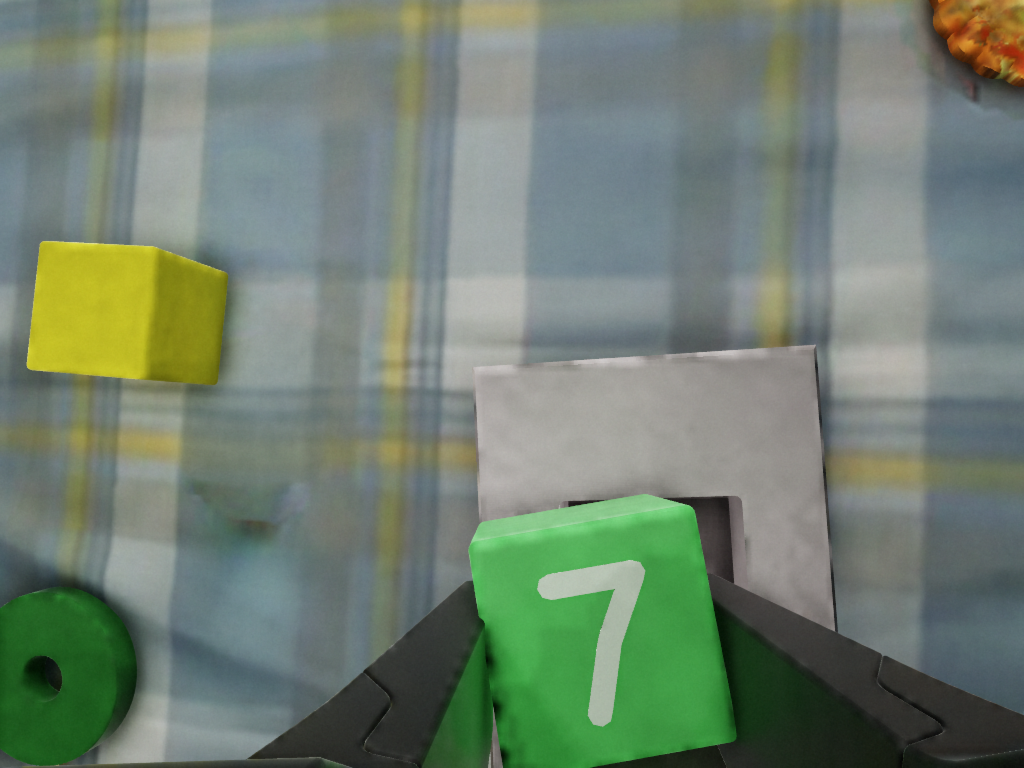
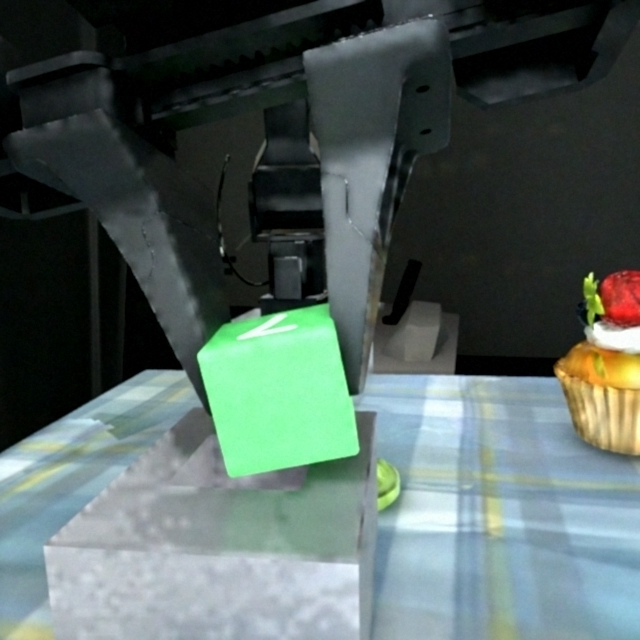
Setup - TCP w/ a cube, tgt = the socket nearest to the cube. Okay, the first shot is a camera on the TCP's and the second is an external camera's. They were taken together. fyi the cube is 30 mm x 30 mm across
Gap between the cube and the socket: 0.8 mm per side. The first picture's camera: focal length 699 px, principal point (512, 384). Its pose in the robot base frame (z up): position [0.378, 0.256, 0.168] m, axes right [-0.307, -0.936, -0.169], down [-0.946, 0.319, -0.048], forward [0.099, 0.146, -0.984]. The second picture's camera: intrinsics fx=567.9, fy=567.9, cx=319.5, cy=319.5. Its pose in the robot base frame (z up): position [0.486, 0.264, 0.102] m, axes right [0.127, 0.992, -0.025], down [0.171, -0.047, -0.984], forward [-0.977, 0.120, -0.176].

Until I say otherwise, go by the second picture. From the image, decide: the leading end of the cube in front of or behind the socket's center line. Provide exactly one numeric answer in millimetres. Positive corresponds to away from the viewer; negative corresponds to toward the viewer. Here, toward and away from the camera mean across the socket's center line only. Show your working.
The second picture: leading end at (297, 440), socket at (249, 459)
The first picture: leading end at (579, 595), socket at (653, 589)
Let g be the gap along the axis, d the offset away from the second picture's camera, and s the offset to the right in the second picture
s ≈ 12.1 mm
In the second picture it looks 3.6 mm out along the axis: 0.92 g + 0.4 d - 0.02 s = 3.6
In the first picture it looks 0.1 mm out along the axis: 0.23 g + 0.96 d + 0.17 s = 0.1
Solving: g = 5.7 mm, d = -3.4 mm
Final answer: -3.4

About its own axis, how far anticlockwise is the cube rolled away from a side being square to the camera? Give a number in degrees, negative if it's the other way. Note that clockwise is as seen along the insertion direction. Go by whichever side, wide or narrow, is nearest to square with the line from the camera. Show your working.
Across its leading end, its midline runs from (238, 451) to (356, 429)
Square to the camera, that would run from (238, 455) to (355, 425)
So it's rolled about 8° clockwise
Final answer: -8

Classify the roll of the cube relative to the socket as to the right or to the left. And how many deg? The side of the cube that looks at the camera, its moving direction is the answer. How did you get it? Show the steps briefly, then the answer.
Across its leading end, its midline runs from (238, 451) to (356, 429)
Matched to the socket, that would run from (240, 448) to (356, 432)
So it's rolled about 7° to the right
Final answer: 7 degrees right

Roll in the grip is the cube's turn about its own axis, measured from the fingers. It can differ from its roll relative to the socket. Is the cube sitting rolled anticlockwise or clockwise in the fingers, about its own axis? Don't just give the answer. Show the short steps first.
Across its leading end, its midline runs from (238, 451) to (356, 429)
Square in the fingers, that would run from (240, 447) to (356, 432)
So it's rolled about 8° anticlockwise
Final answer: Anticlockwise

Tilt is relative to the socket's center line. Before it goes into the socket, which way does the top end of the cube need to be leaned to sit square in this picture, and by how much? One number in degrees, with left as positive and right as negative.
-10°

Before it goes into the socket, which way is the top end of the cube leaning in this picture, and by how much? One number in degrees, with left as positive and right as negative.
10°

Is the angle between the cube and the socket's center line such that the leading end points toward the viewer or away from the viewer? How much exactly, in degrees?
0 degrees
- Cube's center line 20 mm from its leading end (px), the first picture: (593, 623)
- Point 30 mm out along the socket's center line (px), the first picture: (660, 644)
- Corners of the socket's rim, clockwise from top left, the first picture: (558, 501), (741, 495), (754, 683), (568, 681)
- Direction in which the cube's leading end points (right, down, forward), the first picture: [0.00, 0.10, 0.99]
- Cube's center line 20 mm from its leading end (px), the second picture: (279, 364)
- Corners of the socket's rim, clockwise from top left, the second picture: (210, 434), (319, 437), (300, 491), (165, 485)
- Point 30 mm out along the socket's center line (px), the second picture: (244, 344)
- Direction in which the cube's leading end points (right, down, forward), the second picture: [0.20, 0.96, 0.19]
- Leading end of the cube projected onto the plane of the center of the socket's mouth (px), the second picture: (298, 461)
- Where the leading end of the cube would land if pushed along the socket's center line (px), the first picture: (581, 587)
